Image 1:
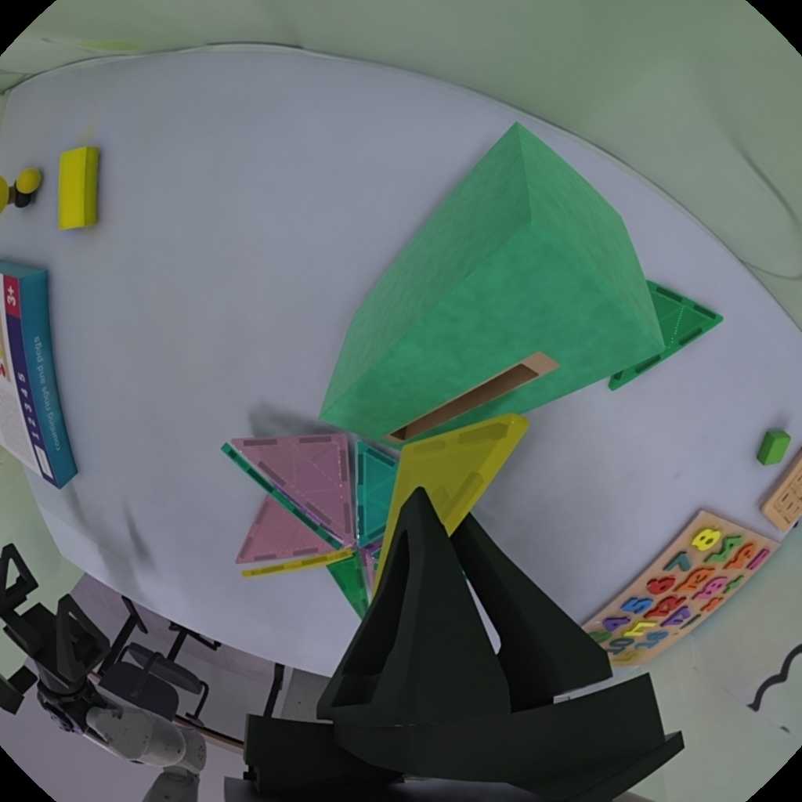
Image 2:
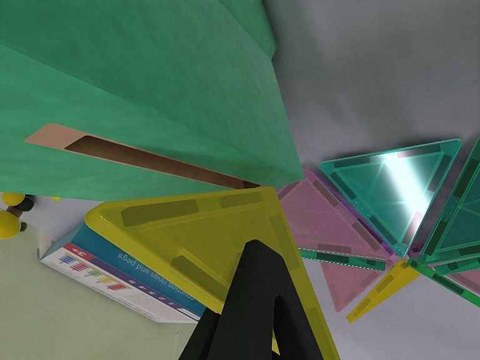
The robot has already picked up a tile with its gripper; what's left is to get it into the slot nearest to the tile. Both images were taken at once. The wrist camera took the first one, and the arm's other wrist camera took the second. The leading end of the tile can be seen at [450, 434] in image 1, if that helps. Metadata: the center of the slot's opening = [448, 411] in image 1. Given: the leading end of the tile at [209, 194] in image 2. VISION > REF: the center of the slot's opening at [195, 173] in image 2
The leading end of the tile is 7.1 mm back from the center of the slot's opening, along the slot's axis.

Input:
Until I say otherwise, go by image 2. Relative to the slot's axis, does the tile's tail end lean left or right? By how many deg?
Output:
right, 8 degrees

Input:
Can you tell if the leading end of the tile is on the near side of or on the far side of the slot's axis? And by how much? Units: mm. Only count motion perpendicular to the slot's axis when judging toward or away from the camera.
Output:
near side, 0.8 mm

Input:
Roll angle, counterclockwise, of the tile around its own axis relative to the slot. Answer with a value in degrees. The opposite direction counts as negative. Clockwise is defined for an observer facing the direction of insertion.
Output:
5

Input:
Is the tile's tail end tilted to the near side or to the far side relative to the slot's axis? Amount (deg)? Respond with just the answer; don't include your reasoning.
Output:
far side, 4 degrees

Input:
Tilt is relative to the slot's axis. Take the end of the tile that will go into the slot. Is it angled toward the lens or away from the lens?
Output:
Toward the lens

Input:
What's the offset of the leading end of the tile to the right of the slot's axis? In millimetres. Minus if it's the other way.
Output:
2.8

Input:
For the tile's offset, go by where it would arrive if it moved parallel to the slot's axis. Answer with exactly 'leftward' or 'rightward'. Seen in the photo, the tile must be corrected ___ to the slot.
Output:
leftward

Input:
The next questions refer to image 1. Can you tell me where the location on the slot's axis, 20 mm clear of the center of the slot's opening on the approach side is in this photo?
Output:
[439, 469]

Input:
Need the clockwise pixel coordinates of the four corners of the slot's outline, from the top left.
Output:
[388, 434], [521, 362], [540, 374], [403, 440]

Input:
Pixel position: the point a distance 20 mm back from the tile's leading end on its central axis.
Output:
[440, 495]

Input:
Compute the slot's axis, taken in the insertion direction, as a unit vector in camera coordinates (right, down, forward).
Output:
[0.19, -0.87, 0.45]

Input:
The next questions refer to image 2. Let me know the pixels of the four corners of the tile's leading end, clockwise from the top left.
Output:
[82, 211], [99, 201], [273, 185], [261, 191]

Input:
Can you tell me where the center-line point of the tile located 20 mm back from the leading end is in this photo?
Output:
[233, 264]

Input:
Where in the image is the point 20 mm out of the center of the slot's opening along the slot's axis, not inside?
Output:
[208, 243]

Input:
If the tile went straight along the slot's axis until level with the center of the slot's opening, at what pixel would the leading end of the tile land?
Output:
[204, 170]

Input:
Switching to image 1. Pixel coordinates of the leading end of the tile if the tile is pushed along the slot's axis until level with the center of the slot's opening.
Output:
[453, 415]

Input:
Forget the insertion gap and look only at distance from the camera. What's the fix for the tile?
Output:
Move it toward the camera.
